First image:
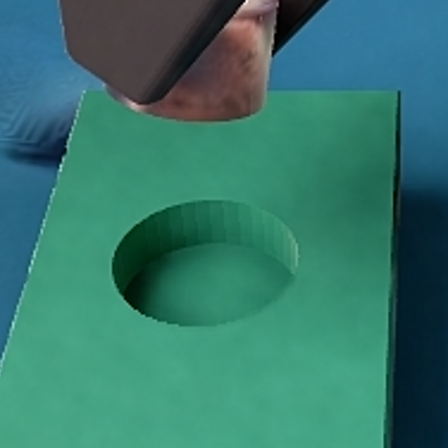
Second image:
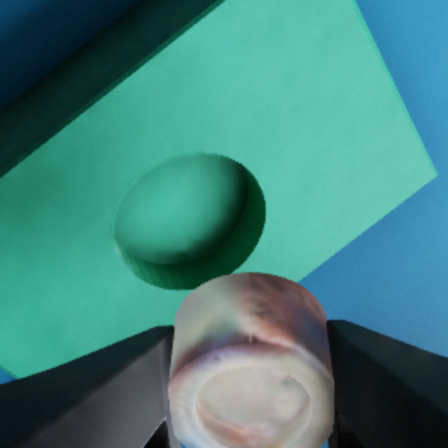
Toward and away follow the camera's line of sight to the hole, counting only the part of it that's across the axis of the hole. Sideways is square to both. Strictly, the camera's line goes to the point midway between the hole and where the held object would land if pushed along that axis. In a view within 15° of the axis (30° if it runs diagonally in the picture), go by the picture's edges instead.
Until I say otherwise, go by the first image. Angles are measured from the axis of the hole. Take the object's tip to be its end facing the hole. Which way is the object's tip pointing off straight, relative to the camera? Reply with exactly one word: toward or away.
toward

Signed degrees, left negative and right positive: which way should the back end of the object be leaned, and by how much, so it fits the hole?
-13°

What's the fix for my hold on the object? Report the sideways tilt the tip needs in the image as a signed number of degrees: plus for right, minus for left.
13°
